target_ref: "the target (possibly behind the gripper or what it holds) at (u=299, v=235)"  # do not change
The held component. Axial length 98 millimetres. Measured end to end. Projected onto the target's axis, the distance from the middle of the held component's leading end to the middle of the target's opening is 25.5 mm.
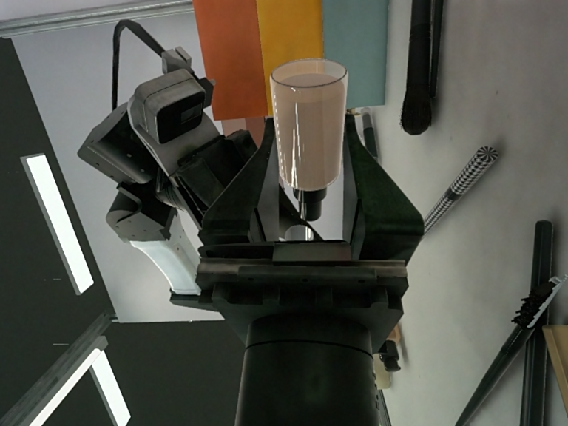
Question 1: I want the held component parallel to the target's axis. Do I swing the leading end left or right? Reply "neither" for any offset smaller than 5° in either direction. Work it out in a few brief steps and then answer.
Leading end at [310, 214]
50 mm back along its center line: [309, 155]
If it were straight, that would be at [310, 156]
The difference has a component of 0.8 px left
At about 1.7 px/mm, that's 0.8 / 1.7 = 0.5 mm
Its rear end leans asin(0.5 / 50) = 1° that way, so its leading end points right
Final answer: neither
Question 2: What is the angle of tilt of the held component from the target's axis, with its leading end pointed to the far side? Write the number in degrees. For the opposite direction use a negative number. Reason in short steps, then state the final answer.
If it were straight, the held component would be seen about 43° from end-on
It's seen about 44° from end-on
Its rear end leans 44 - 43 = 1° to the far side, so its leading end points to the near side
Final answer: -1
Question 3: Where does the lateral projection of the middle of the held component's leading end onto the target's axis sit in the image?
[298, 213]
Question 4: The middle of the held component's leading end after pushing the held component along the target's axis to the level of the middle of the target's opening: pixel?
[310, 236]
